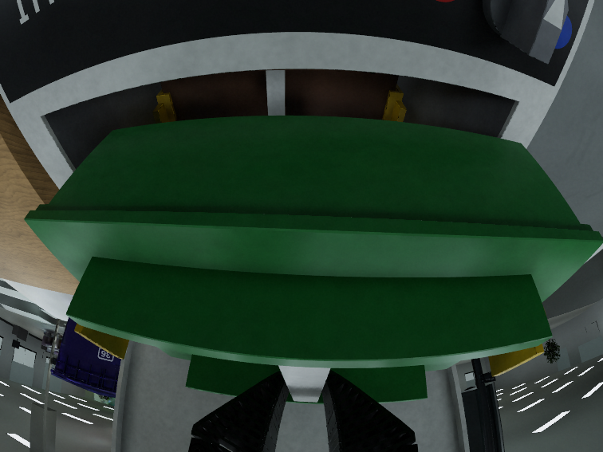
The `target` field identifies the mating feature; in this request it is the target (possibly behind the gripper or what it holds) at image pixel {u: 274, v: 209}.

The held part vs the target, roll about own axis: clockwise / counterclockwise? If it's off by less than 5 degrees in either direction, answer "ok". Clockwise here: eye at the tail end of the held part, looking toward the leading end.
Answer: ok
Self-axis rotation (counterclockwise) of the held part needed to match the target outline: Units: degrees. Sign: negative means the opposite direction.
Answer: -1
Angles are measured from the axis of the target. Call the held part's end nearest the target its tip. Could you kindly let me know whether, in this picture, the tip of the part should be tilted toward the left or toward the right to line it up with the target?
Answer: The tip should be tilted toward the left.
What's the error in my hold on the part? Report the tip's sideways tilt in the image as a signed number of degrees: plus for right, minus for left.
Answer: 5°
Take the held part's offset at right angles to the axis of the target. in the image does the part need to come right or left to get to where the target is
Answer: left
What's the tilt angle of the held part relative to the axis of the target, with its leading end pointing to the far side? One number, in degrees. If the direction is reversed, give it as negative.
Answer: 6
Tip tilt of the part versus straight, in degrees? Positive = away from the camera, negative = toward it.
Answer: +6°
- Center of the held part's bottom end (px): [313, 237]
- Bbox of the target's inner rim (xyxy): [39, 101, 520, 272]
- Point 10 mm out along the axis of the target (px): [274, 222]
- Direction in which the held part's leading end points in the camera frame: [0.05, -0.75, 0.66]
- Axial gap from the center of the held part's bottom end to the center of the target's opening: 21.4 mm
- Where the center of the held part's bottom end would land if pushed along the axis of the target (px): [311, 208]
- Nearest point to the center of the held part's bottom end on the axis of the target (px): [273, 238]
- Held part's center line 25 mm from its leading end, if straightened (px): [315, 277]
